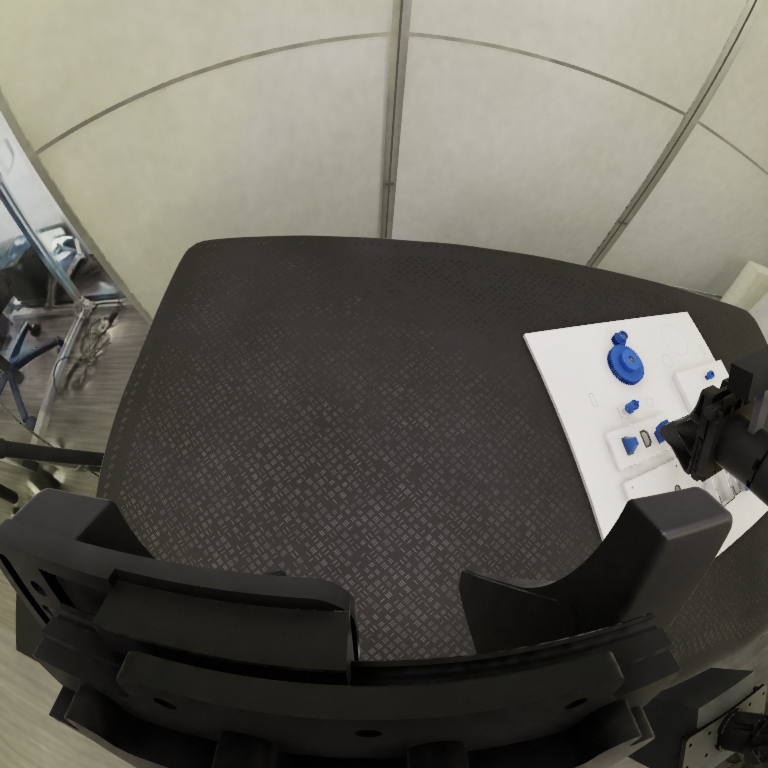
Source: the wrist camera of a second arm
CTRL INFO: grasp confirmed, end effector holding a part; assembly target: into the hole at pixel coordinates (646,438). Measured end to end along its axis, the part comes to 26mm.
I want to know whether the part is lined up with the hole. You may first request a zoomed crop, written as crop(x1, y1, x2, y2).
crop(590, 390, 690, 490)
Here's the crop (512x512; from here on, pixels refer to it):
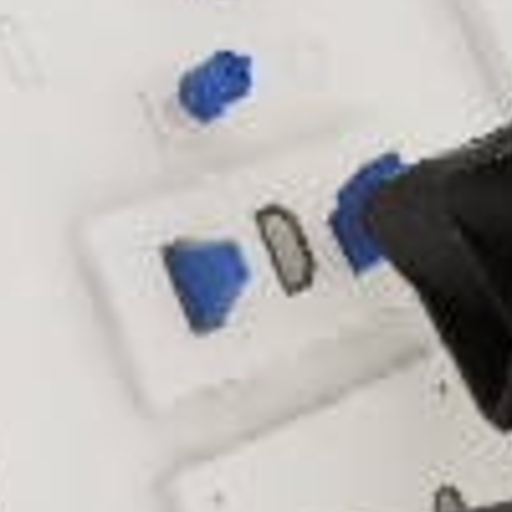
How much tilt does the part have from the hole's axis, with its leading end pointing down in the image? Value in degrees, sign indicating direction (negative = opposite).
10
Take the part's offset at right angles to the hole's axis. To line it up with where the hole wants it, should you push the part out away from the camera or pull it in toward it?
Pull in
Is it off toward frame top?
No
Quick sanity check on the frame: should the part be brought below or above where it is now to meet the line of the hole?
Above
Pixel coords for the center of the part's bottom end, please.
x=350, y=243
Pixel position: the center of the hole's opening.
x=287, y=247
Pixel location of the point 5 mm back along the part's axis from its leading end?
x=359, y=233
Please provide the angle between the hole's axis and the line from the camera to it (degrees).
46 degrees
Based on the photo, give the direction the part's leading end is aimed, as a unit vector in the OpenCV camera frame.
[0.12, 0.57, 0.82]
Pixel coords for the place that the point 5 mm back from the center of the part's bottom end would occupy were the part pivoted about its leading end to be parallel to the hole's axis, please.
x=363, y=235
